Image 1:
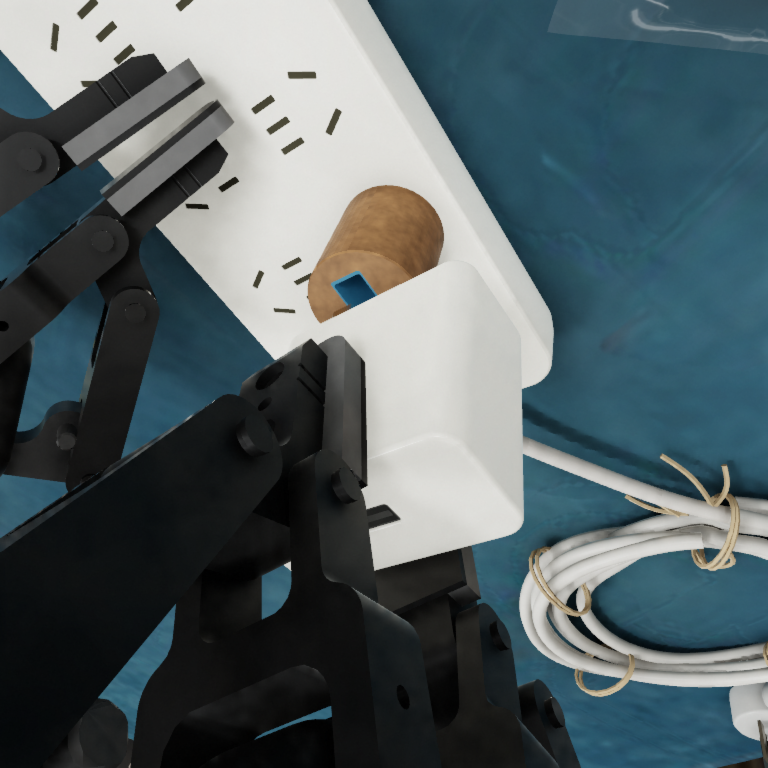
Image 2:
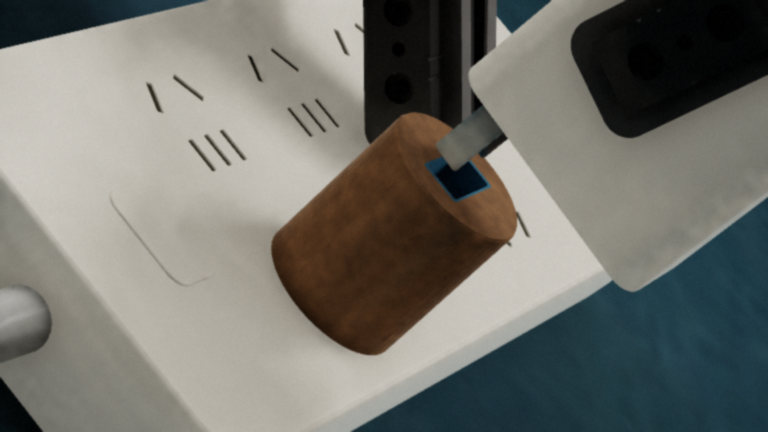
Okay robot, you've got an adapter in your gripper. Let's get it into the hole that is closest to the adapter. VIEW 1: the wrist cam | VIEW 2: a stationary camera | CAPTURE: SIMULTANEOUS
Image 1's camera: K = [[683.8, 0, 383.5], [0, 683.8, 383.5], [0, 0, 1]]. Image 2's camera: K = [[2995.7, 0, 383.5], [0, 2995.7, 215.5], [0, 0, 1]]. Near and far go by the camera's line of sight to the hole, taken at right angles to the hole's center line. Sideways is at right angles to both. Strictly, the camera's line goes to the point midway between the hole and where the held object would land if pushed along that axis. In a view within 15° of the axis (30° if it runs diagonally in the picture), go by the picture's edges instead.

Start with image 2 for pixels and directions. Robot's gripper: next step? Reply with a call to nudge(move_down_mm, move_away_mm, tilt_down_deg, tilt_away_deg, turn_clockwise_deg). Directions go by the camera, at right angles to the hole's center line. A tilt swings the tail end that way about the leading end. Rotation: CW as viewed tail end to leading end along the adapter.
nudge(3.1, 2.7, -3, 3, 0)
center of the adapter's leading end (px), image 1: [358, 326]
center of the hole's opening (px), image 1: [364, 303]
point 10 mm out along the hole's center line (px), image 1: [354, 326]
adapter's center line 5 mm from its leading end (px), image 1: [355, 338]
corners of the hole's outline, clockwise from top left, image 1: [333, 285], [359, 273], [394, 320], [368, 331]
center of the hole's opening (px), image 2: [458, 175]
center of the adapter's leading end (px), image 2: [459, 151]
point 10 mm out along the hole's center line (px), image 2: [494, 142]
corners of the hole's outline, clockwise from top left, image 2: [427, 164], [460, 151], [488, 185], [455, 199]
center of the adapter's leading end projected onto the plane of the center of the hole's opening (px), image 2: [442, 167]
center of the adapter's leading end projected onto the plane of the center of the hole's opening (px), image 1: [362, 315]
